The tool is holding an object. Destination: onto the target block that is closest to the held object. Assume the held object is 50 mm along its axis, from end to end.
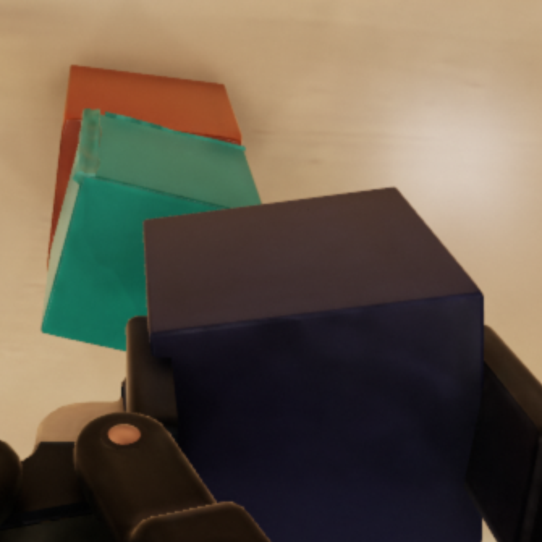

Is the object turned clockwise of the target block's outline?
No.
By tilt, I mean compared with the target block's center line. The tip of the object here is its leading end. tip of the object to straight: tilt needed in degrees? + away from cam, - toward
-5°
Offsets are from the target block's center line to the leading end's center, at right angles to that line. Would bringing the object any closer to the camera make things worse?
Yes
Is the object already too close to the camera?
Yes
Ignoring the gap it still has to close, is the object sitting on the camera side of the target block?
Yes
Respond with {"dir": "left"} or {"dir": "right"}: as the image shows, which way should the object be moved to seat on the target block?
{"dir": "left"}
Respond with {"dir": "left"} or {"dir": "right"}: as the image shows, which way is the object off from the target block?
{"dir": "right"}
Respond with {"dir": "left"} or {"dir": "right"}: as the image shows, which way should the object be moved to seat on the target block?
{"dir": "left"}
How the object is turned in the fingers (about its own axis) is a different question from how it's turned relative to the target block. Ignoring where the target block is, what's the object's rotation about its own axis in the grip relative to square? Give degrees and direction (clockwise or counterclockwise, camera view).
9° counterclockwise
